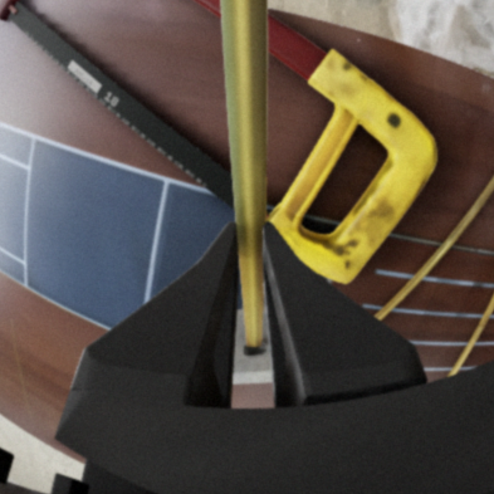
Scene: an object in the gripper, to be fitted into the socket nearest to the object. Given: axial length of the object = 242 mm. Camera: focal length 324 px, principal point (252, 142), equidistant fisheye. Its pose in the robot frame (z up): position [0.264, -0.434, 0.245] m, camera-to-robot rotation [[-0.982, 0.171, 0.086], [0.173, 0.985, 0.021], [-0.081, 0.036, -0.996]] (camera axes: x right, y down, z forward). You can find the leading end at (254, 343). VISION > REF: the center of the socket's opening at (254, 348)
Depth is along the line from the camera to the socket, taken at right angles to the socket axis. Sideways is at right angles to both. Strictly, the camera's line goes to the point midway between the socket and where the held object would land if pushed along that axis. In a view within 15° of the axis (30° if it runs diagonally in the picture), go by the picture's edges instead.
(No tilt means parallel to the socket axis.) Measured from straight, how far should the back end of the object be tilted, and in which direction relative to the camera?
15°, away from the camera
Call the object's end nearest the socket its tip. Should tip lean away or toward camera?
toward
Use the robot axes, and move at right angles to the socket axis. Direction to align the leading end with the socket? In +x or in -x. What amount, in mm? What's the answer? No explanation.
-x, 0.1 mm
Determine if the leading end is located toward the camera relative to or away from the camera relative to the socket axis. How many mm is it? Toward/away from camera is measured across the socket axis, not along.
away, 3.1 mm
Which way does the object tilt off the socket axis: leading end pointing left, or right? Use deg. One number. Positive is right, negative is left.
-7
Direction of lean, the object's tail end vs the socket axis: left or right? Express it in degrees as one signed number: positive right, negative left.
7
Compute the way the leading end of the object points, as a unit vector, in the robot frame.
[0.17, 0.81, -0.56]
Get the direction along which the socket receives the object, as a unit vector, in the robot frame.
[-0.04, 0.92, -0.40]
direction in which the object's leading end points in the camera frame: [0.01, 0.80, 0.59]
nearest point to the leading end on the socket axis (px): (254, 347)
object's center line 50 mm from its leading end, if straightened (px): (233, 302)
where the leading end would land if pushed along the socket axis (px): (254, 344)
